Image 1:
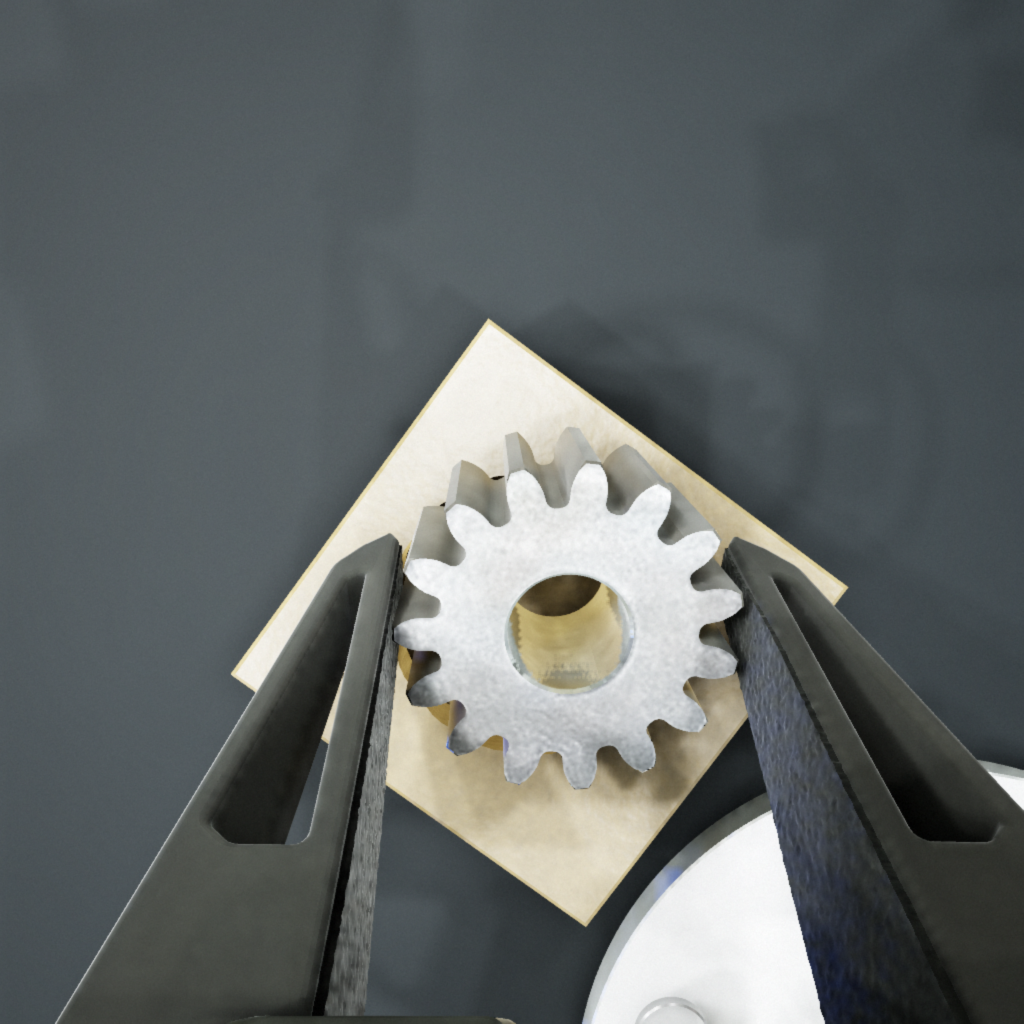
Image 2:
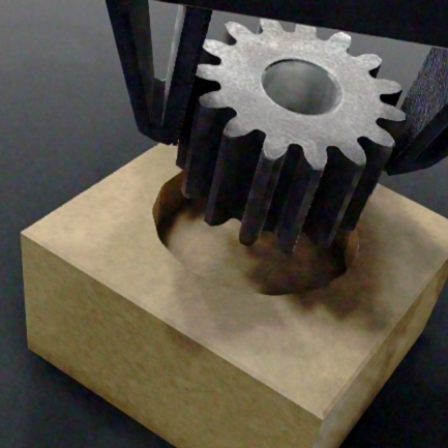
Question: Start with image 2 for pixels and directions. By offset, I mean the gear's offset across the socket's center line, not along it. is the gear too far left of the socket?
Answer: no

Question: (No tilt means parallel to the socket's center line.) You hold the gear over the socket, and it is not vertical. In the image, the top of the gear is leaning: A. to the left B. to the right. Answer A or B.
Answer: B

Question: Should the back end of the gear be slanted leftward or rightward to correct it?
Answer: It should be slanted leftward.

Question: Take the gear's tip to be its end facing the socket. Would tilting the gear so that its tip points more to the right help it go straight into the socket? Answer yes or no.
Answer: yes

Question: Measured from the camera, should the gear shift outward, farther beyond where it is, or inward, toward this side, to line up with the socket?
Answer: Inward

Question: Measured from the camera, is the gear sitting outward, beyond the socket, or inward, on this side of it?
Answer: Outward

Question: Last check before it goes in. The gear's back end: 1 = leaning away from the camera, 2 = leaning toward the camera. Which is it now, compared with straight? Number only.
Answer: 2

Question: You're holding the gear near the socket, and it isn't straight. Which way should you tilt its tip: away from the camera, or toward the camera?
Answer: toward

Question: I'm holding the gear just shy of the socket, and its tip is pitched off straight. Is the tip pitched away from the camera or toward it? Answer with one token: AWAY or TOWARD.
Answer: AWAY
